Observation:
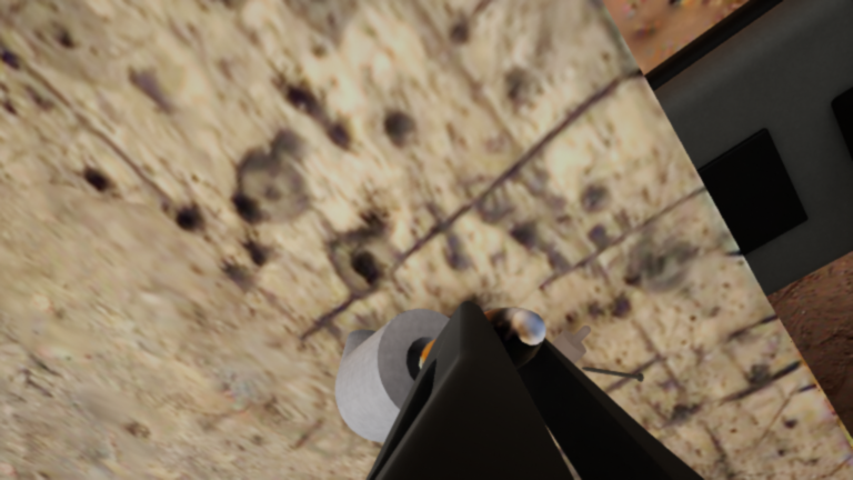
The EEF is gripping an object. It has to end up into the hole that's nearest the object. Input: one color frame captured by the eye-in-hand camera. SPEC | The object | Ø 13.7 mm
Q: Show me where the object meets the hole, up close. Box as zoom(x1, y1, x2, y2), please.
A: zoom(370, 250, 600, 480)
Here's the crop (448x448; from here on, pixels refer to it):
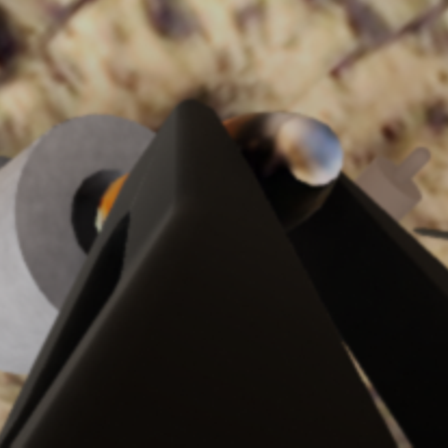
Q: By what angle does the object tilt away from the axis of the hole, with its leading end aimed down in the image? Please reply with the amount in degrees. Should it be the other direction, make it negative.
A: -2
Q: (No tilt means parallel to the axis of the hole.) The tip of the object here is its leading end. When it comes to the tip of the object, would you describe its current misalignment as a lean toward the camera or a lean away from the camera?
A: Away
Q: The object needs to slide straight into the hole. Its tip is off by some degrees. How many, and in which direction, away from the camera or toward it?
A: 13 degrees, away from the camera.
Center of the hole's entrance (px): [118, 220]
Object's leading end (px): [141, 221]
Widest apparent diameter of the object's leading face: 100 px
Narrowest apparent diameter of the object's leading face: 90 px
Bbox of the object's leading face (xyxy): [95, 173, 186, 272]
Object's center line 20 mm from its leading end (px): [197, 200]
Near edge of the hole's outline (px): [76, 241]
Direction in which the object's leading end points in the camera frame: [-0.30, 0.37, 0.88]
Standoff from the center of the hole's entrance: 5.5 mm
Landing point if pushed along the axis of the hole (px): [122, 231]
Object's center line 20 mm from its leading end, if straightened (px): [224, 179]
